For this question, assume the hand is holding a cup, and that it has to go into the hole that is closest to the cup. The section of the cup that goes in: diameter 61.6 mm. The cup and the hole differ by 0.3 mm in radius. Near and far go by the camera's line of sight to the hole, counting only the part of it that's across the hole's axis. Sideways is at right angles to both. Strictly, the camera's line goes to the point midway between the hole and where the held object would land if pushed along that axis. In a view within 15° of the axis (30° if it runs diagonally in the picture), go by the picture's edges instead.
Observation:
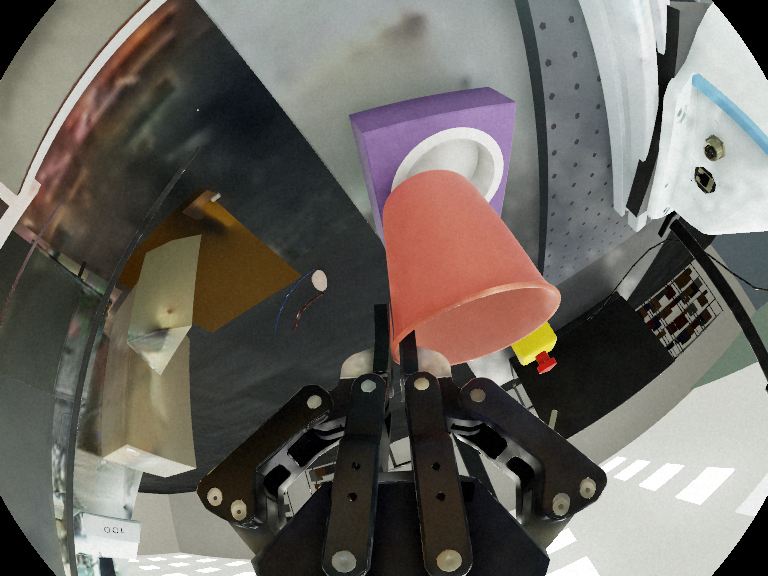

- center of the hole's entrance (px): (451, 185)
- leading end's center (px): (429, 206)
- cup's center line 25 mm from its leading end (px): (442, 237)
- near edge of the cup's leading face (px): (404, 178)
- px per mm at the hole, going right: 1.6
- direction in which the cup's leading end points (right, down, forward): [-0.19, -0.83, 0.52]
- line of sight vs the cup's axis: 46°
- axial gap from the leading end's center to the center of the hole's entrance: 4.6 mm
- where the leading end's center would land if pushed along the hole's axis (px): (426, 202)
